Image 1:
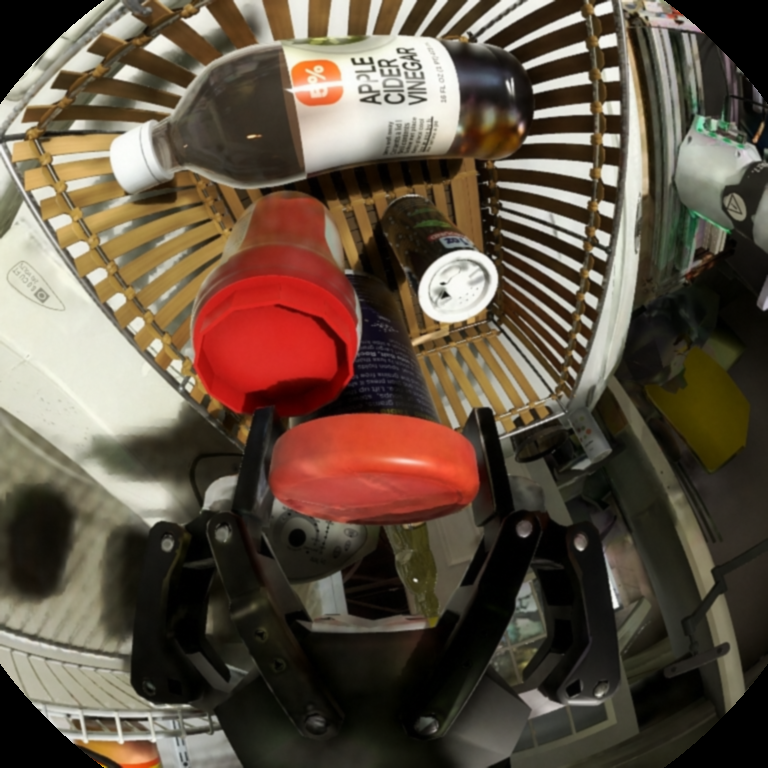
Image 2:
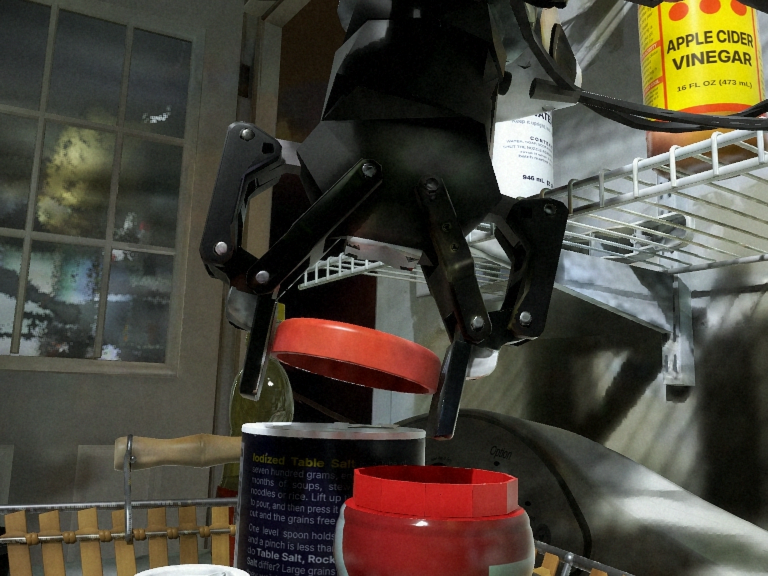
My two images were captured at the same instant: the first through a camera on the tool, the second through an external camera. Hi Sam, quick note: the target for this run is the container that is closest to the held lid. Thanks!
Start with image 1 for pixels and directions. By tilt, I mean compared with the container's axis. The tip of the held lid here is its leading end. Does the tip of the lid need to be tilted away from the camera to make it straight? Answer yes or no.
yes
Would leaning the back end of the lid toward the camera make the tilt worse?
No
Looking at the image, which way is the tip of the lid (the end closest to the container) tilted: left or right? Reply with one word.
right
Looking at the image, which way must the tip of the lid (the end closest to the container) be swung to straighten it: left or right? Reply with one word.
left
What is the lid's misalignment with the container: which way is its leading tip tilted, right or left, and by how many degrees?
Right, 11 degrees
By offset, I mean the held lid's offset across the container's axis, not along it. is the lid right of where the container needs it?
yes
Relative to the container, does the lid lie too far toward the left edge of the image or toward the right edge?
It lies too far toward the right edge.
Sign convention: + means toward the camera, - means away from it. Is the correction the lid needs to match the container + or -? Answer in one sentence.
The correction is +.
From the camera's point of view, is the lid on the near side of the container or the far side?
The far side.
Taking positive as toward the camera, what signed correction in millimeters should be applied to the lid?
+12.2 mm
